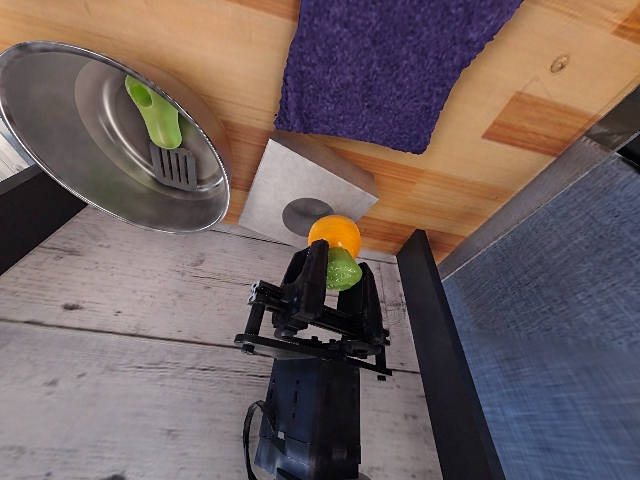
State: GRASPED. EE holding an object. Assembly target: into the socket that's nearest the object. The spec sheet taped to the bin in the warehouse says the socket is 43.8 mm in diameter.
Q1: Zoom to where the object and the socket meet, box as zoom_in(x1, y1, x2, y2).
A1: zoom_in(250, 170, 420, 340)
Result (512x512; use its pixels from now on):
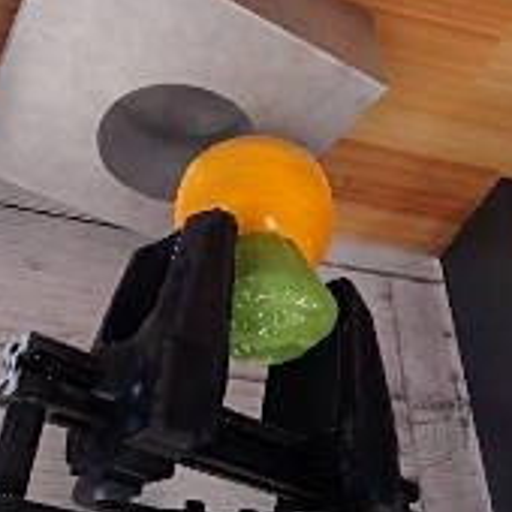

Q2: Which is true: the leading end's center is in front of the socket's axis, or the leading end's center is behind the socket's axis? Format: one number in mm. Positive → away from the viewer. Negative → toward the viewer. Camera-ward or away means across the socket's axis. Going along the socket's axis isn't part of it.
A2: 3

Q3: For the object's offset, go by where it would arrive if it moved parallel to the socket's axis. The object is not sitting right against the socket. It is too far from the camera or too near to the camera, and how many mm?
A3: Too far from the camera, by 3 mm.

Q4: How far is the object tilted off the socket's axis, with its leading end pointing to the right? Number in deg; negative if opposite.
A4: -4

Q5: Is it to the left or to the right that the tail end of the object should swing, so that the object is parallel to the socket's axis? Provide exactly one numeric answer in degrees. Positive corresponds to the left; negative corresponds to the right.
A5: 4

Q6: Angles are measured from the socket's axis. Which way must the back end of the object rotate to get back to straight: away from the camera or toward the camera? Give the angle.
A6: Away from the camera, 5°
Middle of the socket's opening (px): [177, 148]
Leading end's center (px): [250, 187]
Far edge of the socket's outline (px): [176, 203]
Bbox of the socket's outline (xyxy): [96, 83, 259, 203]
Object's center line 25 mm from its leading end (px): [258, 256]
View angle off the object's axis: 41°
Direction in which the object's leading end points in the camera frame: [-0.03, -0.68, 0.73]
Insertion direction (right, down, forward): [0.06, -0.74, 0.67]
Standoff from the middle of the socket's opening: 9 mm
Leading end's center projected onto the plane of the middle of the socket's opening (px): [251, 162]
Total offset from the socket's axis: 21 mm
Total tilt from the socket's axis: 7°
